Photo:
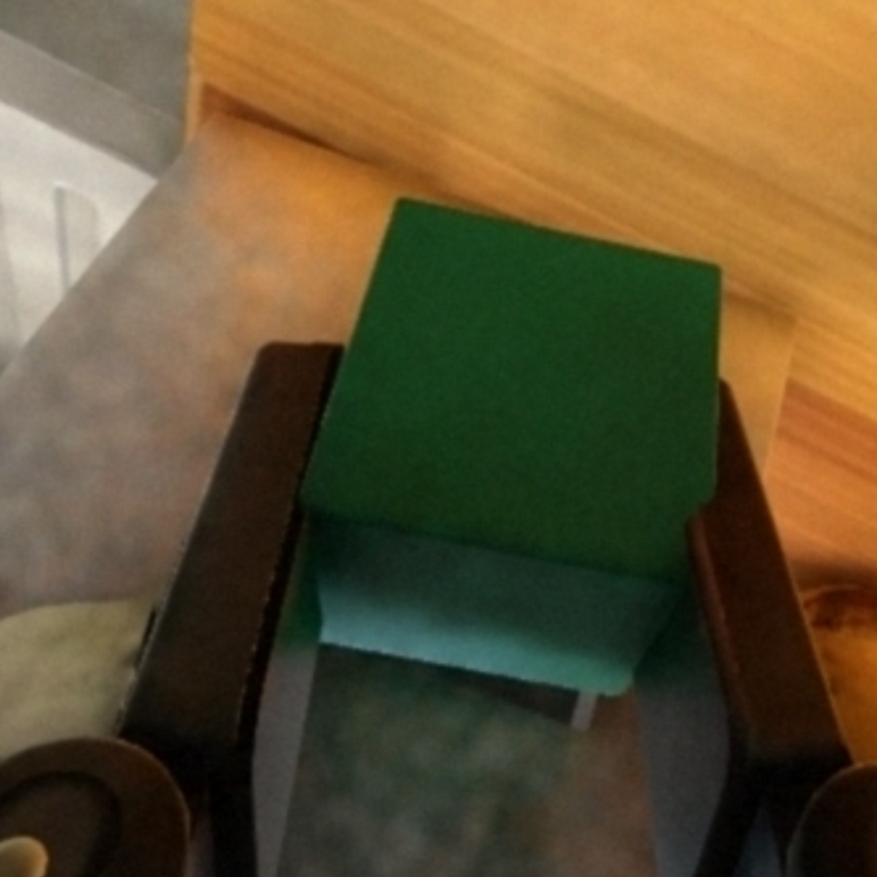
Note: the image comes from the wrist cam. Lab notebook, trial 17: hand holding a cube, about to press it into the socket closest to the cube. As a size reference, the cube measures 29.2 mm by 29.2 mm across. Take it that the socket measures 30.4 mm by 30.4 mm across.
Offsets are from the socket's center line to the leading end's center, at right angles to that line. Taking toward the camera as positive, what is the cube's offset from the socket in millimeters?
0.8 mm
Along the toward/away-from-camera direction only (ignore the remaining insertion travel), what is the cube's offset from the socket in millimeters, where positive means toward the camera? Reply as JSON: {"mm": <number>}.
{"mm": 0.8}
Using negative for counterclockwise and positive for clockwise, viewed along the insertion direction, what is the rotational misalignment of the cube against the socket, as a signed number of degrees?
-10°
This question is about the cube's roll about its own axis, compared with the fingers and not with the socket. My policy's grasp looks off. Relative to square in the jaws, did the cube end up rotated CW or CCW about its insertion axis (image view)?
CW
